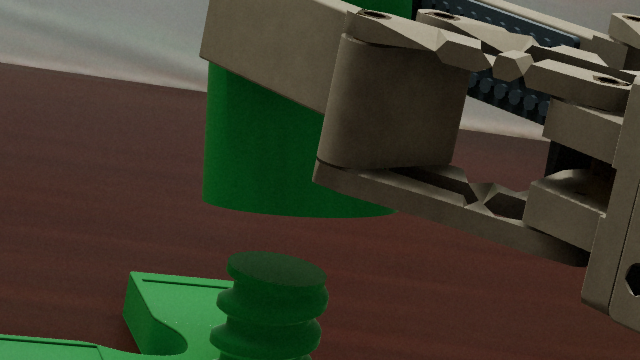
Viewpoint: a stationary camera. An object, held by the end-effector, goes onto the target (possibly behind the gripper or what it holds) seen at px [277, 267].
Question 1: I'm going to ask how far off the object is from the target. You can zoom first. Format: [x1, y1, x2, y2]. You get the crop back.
[160, 80, 440, 360]
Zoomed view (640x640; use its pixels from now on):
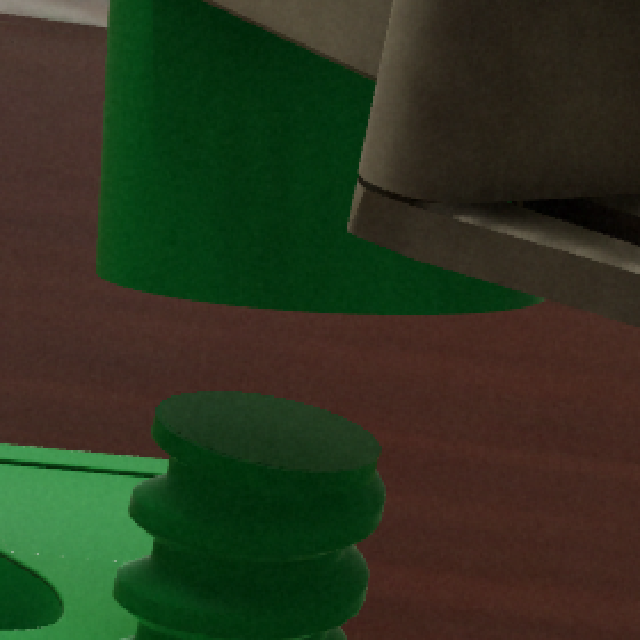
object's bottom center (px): (321, 281)
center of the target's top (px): (268, 429)
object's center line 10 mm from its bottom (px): (327, 175)
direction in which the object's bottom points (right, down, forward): [-0.06, 0.99, 0.12]
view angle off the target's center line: 72 deg
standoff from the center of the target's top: 15.5 mm
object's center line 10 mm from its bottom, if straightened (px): (342, 179)
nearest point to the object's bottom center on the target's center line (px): (299, 273)
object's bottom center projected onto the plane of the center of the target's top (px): (290, 438)

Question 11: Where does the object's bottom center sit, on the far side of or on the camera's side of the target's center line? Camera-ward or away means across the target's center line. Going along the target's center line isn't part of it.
camera's side

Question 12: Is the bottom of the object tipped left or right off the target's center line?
right

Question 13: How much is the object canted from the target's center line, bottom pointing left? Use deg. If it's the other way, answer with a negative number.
-8

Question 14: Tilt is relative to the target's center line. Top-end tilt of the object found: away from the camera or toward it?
The top end is tilted 8° away from the camera.

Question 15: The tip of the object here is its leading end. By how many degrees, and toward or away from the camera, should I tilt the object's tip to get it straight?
8 degrees, away from the camera.

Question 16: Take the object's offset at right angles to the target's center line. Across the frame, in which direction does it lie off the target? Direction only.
right
